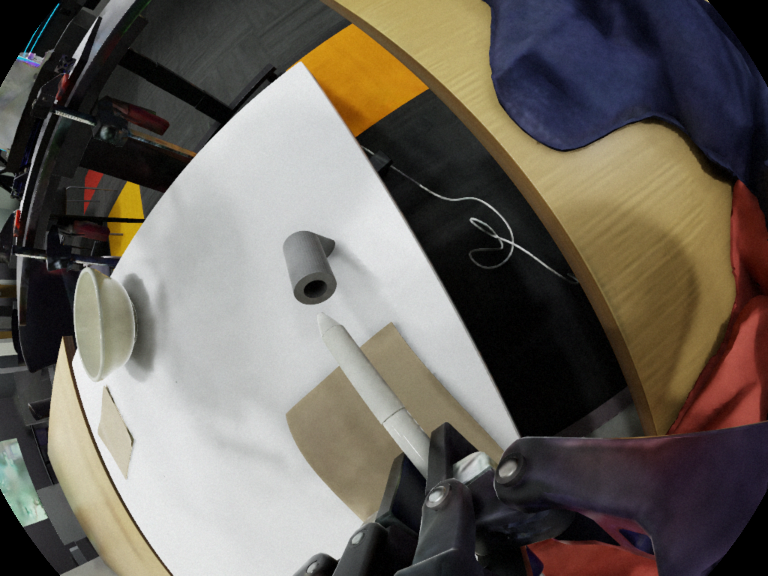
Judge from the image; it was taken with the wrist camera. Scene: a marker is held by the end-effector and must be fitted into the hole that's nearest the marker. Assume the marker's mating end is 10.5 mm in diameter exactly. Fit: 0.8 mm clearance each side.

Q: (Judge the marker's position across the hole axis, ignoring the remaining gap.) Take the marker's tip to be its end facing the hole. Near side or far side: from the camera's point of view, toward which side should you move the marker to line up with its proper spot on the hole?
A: Far side

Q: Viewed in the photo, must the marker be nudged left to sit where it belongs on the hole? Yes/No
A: No

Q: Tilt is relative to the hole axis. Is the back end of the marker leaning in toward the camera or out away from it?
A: away

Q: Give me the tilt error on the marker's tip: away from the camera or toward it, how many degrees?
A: Toward the camera, 6.2°

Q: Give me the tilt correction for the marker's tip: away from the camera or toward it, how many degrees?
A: Away from the camera, 6.2°

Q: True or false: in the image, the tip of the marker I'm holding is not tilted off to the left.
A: False

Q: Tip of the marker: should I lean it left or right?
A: Right.

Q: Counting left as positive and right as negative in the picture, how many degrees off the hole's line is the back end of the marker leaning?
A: -12.8°
